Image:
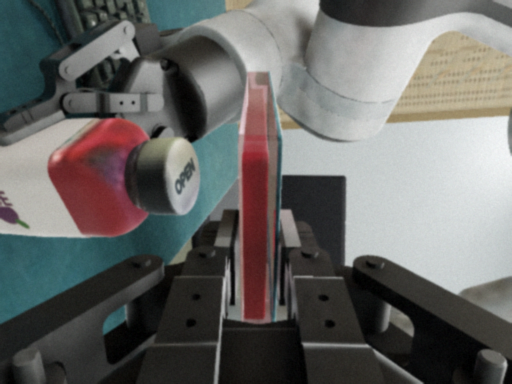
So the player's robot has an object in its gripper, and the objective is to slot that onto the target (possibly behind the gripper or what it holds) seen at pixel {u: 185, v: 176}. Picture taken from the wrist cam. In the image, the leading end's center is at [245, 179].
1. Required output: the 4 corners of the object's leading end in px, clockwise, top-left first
[247, 70], [248, 198], [241, 344], [237, 137]
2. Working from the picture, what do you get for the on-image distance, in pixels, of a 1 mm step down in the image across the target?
1.8
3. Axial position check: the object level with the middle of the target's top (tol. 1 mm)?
no
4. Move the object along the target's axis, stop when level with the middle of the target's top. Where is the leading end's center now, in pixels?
[177, 179]
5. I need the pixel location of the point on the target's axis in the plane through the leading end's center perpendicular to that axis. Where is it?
[250, 176]
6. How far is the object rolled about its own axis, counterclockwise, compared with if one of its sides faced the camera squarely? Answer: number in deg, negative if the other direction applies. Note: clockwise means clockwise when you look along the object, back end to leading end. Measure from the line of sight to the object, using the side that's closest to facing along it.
+24
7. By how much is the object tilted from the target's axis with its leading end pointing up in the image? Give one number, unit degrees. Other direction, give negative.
0
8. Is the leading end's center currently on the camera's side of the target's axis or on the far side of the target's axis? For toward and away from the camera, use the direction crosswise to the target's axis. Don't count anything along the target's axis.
camera's side
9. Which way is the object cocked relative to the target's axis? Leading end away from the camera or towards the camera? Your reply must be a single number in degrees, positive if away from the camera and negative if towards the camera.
-15
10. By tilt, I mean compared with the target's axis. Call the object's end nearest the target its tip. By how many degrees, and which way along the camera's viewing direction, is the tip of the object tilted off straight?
15° toward the camera
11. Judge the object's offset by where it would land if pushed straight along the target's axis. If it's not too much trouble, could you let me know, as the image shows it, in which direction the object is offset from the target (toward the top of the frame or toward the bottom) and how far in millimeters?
Toward the bottom of the frame, 2 mm
